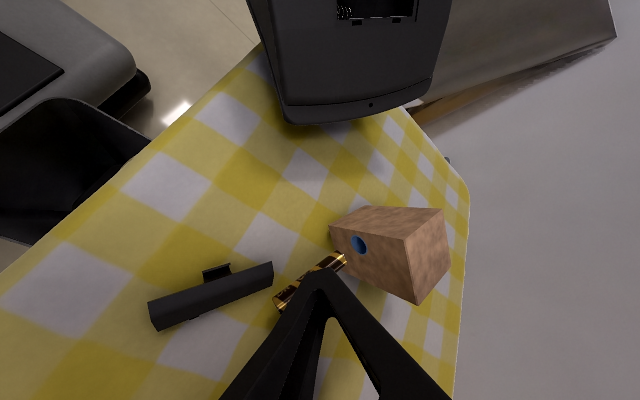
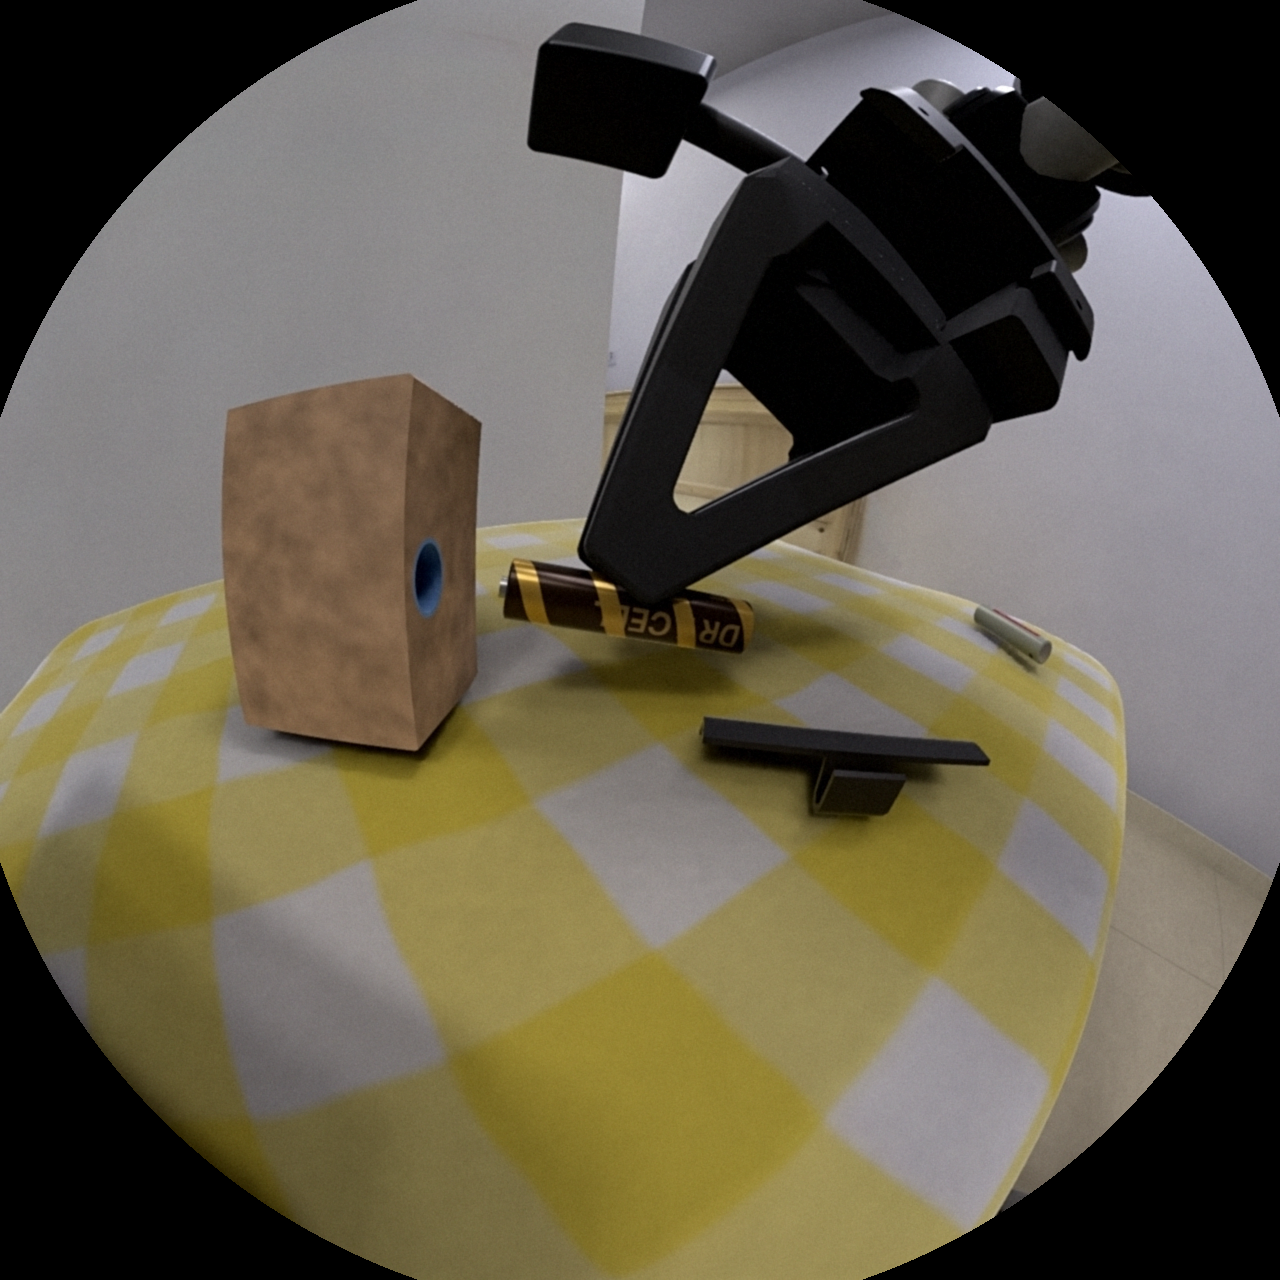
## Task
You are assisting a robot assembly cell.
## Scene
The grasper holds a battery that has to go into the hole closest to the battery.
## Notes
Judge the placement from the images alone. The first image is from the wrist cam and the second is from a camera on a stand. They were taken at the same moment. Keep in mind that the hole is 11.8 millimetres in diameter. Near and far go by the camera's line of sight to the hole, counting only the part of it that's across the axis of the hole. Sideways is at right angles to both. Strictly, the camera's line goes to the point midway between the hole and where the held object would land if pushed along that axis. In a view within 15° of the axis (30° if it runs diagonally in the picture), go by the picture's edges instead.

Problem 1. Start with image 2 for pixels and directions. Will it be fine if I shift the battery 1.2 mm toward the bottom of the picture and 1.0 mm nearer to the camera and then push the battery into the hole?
No. That move goes the wrong way. Tilt the battery's rear end 7.2° toward the top of the picture and 11.1° nearer to the camera, pivoting on its leading end. Shift the battery 1.2 mm toward the top of the picture and 1.0 mm nearer to the camera. Then guide it straight in.
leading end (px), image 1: (343, 255)
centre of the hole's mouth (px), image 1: (358, 245)
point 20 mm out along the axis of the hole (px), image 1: (334, 261)
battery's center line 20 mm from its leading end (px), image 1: (315, 277)
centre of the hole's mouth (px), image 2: (429, 577)
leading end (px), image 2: (500, 586)
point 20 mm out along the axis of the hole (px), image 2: (543, 580)
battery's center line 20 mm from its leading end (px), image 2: (616, 605)
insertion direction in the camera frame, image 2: [-1.00, -0.05, -0.06]
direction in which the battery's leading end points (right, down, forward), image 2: [-0.95, -0.15, -0.26]
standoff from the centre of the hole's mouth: 12.6 mm
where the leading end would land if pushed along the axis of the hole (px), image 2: (431, 585)
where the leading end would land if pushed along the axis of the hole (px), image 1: (357, 245)

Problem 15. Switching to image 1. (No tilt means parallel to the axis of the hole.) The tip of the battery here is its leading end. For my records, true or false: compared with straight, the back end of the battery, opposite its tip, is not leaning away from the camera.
False

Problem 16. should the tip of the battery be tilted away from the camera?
yes
